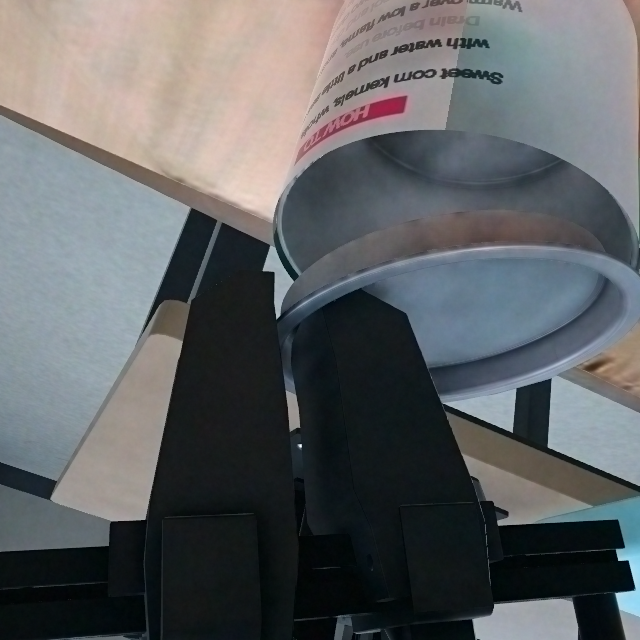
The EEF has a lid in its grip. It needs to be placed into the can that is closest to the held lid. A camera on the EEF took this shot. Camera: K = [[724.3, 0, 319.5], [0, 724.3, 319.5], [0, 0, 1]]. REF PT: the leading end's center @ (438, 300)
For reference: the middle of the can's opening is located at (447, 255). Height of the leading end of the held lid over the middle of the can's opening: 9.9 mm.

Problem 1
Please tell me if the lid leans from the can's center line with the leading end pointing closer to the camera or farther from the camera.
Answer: Closer
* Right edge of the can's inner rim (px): (625, 280)
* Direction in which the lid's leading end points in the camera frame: [-0.09, -0.90, 0.42]
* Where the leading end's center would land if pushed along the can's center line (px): (445, 255)
